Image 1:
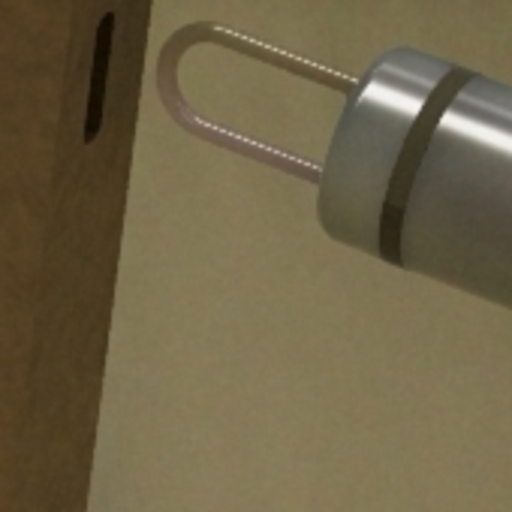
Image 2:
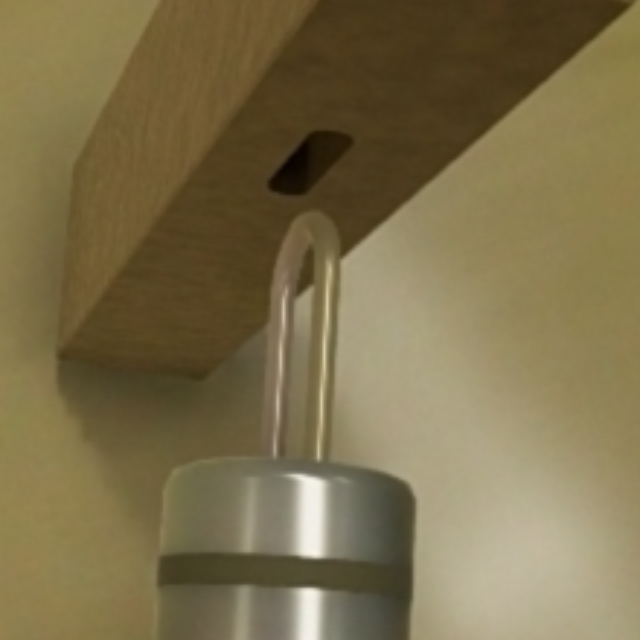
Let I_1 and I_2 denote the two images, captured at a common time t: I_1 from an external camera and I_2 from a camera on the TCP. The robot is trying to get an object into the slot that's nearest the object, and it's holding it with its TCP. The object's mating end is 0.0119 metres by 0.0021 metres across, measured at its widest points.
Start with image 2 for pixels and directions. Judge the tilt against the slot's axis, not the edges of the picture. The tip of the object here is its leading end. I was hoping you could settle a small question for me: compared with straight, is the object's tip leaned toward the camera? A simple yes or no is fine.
Yes
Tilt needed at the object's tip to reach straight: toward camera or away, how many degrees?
Away, 5°
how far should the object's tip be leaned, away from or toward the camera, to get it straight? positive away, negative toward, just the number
+5°
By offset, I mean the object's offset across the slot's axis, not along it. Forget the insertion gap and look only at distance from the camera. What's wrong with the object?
Too close to the camera.
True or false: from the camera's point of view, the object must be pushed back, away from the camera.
True
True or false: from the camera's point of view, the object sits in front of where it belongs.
True
